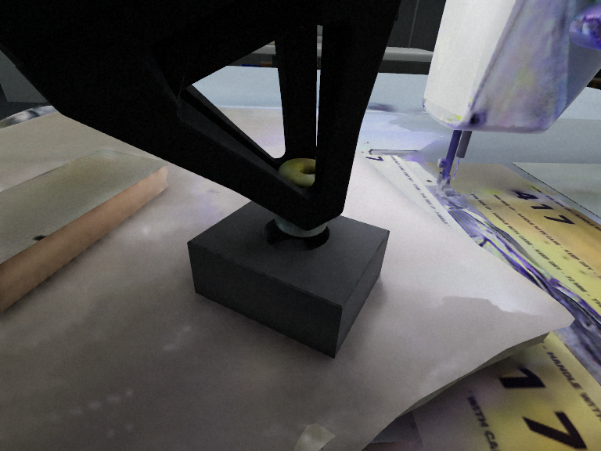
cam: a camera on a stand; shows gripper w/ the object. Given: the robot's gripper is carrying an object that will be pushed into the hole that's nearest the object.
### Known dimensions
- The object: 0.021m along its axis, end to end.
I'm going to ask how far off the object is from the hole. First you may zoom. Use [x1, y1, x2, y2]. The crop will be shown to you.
[220, 160, 380, 320]
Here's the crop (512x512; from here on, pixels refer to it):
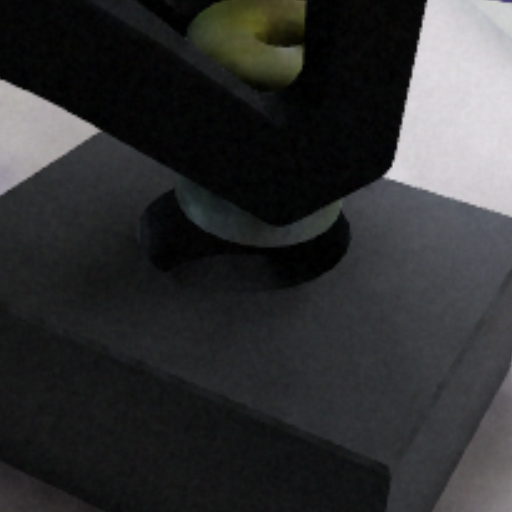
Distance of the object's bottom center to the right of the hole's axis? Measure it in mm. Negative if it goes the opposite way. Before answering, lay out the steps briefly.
Bottom at (259, 193), hole at (244, 228)
Gap along the axis ≈ 5.5 mm
Pushed straight in, it lands at (256, 232)
Its miss has a component of 12.4 px to the right
Scale that way ≈ 8.3 px/mm
Offset = 12.4 / 8.3 = 1.5 mm
Answer: 1.5
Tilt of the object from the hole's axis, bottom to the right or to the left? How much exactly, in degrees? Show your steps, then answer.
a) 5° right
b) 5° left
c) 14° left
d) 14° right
Bottom at (259, 193)
20 mm back along its center line: (283, 41)
If it were straight, that would be at (268, 33)
The difference has a component of 14.9 px to the right
At about 9.39 px/mm, that's 14.9 / 9.39 = 1.6 mm
Its top leans asin(1.6 / 20) = 5° that way, so its bottom points to the left
Answer: b
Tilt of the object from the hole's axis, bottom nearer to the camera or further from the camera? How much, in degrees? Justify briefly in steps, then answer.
If it were straight, the object would be seen about 59° from end-on
It's seen about 54° from end-on
Its top leans 59 - 54 = 5° nearer to the camera, so its bottom points further from the camera
Answer: Further, 5°
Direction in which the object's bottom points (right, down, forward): [-0.13, 0.79, 0.59]
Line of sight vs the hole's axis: 57°
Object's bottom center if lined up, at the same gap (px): (246, 189)
